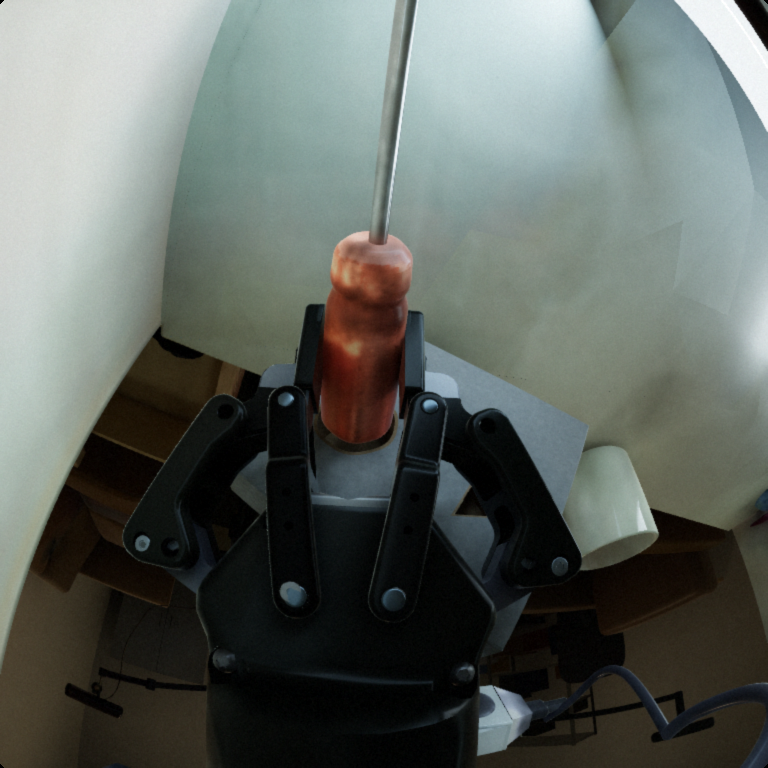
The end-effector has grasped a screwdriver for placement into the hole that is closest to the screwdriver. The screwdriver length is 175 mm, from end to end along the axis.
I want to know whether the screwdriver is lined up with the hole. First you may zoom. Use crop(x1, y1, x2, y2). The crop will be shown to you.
crop(130, 100, 530, 500)
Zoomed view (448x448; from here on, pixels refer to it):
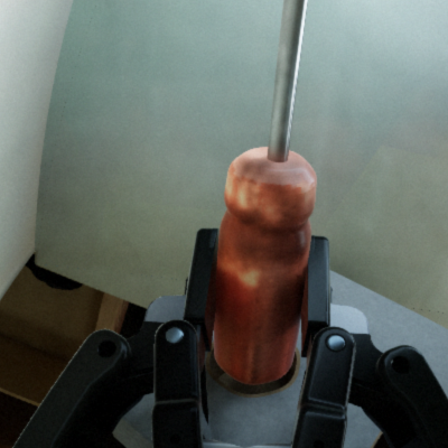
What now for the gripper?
It's lined up and straight, so guide it straight in.
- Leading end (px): (254, 357)
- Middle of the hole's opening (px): (253, 359)
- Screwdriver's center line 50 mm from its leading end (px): (263, 261)
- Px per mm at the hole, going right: 2.4
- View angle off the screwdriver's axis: 39.3°
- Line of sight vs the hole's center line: 40.2°
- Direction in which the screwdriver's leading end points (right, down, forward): [-0.11, 0.70, 0.70]
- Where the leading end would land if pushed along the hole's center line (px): (254, 358)
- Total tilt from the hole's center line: 1.3°
